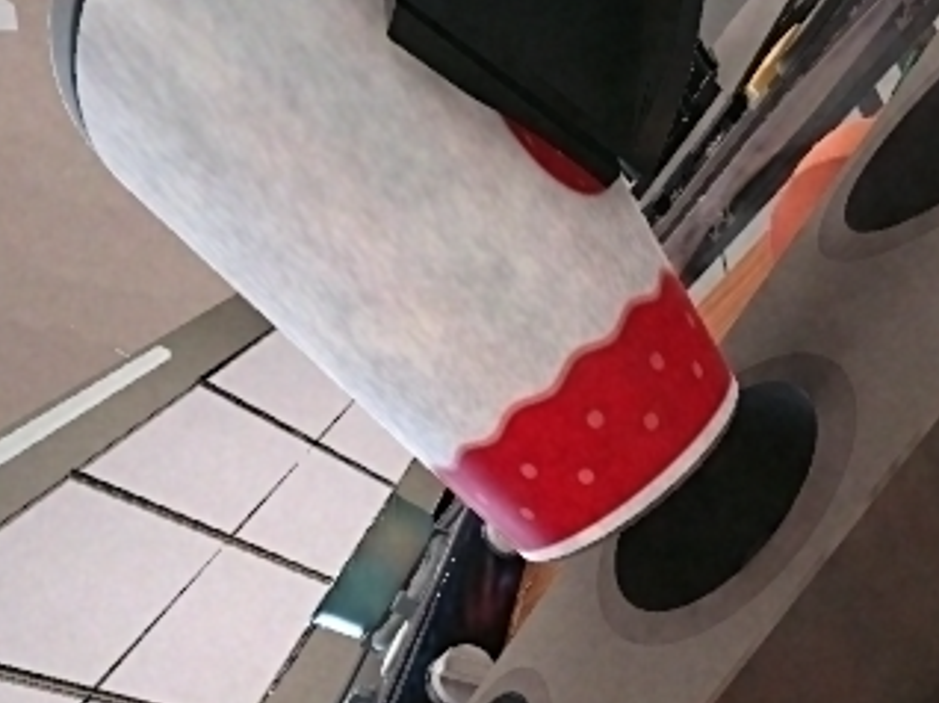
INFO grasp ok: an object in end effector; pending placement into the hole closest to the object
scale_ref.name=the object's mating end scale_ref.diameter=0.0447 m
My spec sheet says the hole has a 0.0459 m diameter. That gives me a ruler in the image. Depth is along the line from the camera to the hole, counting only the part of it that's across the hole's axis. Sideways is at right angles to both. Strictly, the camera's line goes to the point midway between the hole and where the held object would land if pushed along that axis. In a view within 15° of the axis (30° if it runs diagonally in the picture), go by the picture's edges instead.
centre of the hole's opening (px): [697, 492]
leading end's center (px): [622, 466]
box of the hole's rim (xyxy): [614, 381, 817, 611]
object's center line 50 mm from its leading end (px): [363, 140]
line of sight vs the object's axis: 72°
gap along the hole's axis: 13.5 mm
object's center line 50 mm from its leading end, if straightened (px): [291, 222]
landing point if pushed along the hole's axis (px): [679, 508]
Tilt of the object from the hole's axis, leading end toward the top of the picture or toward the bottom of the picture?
down
